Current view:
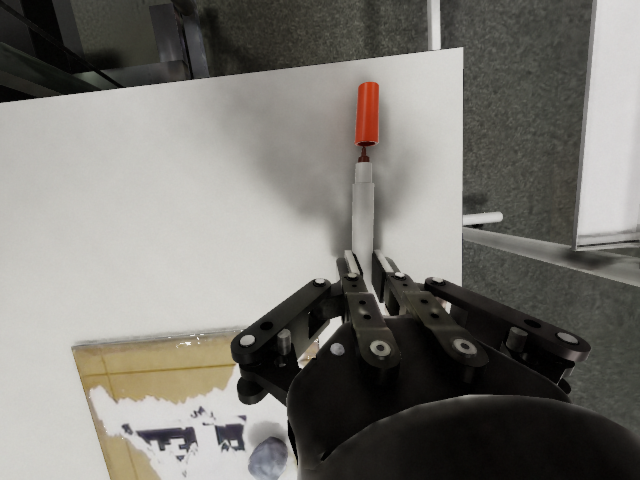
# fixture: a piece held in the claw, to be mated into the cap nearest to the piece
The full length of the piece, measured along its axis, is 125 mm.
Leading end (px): (363, 145)
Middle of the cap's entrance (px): (366, 143)
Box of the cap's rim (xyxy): [357, 141, 375, 145]
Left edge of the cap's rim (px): (357, 144)
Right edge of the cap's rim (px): (375, 143)
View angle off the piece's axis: 75°
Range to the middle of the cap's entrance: 17.3 cm
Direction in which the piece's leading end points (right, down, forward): [-0.01, -0.99, -0.12]
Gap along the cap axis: 1.1 mm
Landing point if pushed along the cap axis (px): (363, 144)
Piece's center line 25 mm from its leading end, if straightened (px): (362, 182)
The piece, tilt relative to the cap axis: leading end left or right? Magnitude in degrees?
1° left
